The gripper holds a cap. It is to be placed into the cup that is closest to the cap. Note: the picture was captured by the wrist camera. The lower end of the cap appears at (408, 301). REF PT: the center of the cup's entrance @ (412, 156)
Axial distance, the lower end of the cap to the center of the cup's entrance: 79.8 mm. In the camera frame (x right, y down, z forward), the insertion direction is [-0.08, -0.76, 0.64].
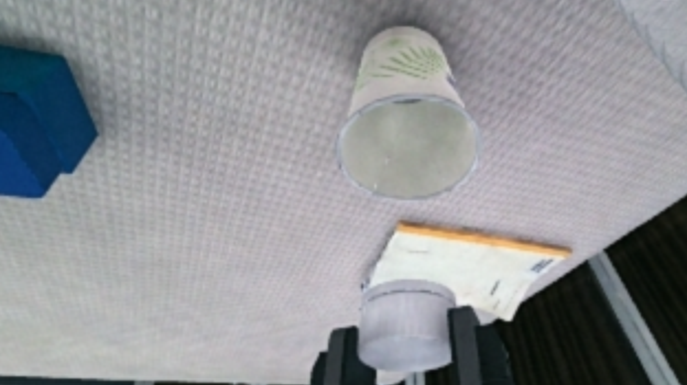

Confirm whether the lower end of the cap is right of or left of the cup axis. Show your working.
Leading end at (408, 301), cup at (412, 156)
Gap along the axis ≈ 79.8 mm
Pushed straight in, it lands at (400, 138)
Its miss has a component of 10.8 px left
Scale that way ≈ 2.09 px/mm
Offset = 10.8 / 2.09 = 5.2 mm
Final answer: left
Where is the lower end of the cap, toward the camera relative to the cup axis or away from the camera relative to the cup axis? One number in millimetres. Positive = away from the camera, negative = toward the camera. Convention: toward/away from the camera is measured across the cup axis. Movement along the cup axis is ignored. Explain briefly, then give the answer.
Leading end at (408, 301), cup at (412, 156)
Gap along the axis ≈ 79.8 mm
Pushed straight in, it lands at (400, 138)
Its miss has a component of 18.9 px toward the camera
Scale that way ≈ 1.49 px/mm
Offset = 18.9 / 1.49 = 12.7 mm
Final answer: -12.7
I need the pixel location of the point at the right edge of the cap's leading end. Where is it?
(455, 299)
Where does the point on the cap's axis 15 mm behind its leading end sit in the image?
(408, 347)
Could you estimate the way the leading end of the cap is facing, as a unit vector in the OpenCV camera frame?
[-0.04, -0.74, 0.67]
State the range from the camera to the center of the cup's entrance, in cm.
19.2 cm
